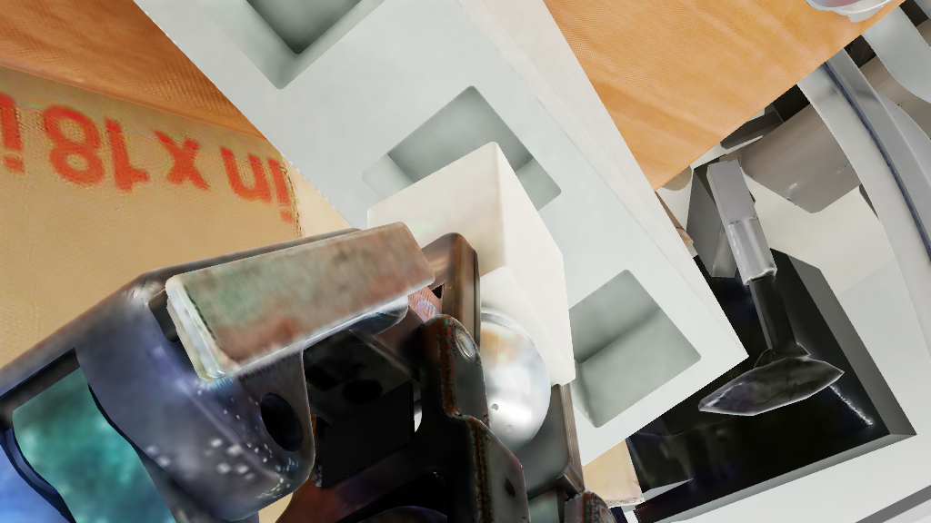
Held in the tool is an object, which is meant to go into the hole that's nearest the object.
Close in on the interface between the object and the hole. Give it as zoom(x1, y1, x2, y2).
zoom(270, 0, 670, 400)
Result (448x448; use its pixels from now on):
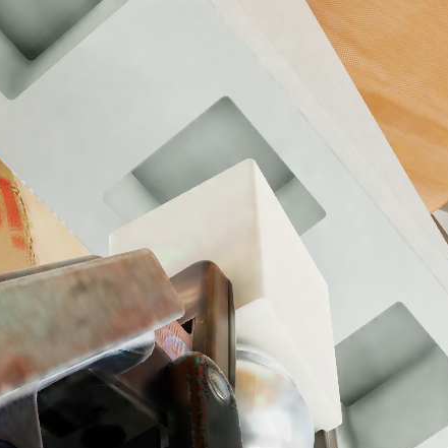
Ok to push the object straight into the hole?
No. Twist the object 10° counterclockwise, as seen from its tail end. Then slide it straight in.
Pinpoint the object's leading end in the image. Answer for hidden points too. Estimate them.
(219, 260)
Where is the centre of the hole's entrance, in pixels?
(214, 205)
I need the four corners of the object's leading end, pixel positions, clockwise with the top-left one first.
(107, 233), (251, 154), (328, 286), (190, 357)
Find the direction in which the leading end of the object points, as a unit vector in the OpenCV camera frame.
[-0.03, -0.44, 0.90]
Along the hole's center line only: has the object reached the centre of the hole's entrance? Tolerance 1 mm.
No
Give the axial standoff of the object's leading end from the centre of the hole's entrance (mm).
33 mm
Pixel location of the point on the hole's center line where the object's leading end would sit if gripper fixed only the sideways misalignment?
(219, 261)
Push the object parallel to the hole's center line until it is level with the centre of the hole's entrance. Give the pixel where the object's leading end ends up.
(214, 204)
